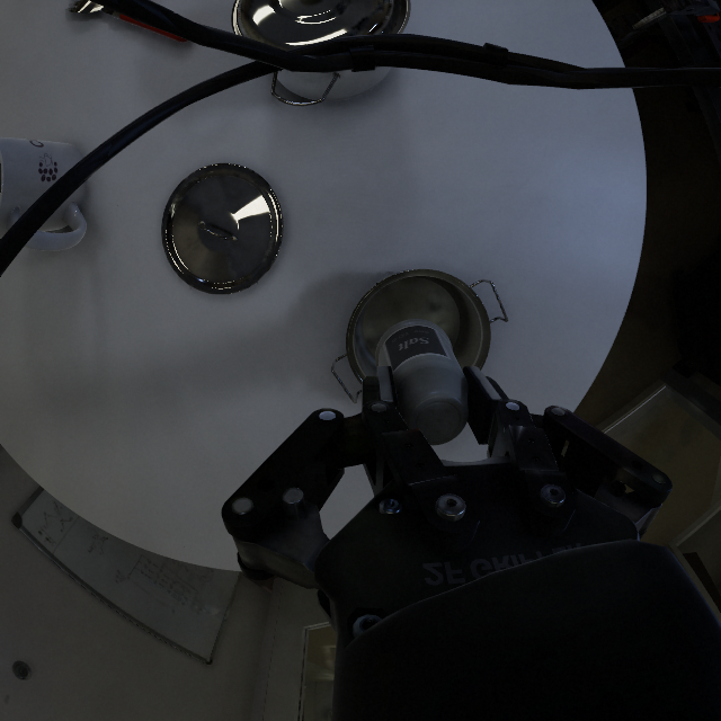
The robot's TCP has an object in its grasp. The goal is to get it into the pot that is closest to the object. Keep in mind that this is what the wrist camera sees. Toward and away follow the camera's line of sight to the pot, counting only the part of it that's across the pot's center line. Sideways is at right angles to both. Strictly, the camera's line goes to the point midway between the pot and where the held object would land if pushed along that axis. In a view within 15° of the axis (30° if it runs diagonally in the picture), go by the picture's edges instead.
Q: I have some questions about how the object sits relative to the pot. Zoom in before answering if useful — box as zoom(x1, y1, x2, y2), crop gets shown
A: zoom(210, 200, 530, 520)
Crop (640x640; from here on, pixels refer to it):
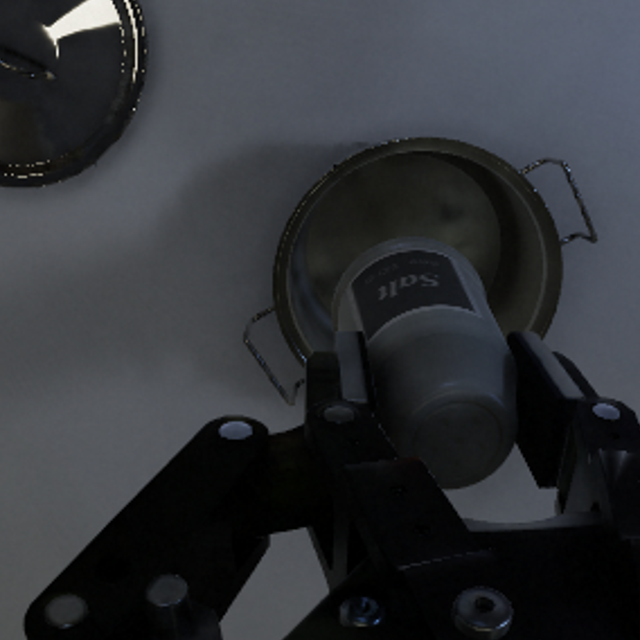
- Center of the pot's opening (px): (422, 286)
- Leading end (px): (408, 309)
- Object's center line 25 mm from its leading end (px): (421, 346)
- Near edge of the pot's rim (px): (365, 156)
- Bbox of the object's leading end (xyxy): [331, 235, 483, 378]
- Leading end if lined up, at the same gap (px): (437, 318)
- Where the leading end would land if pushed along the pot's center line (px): (396, 278)
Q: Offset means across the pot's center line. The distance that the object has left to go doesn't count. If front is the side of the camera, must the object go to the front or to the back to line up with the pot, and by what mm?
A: To the back, 6 mm.
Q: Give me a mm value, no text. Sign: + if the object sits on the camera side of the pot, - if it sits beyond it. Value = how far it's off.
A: 6
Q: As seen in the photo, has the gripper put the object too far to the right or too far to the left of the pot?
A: It has put it too far to the left.
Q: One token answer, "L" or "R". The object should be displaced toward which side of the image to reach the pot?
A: R
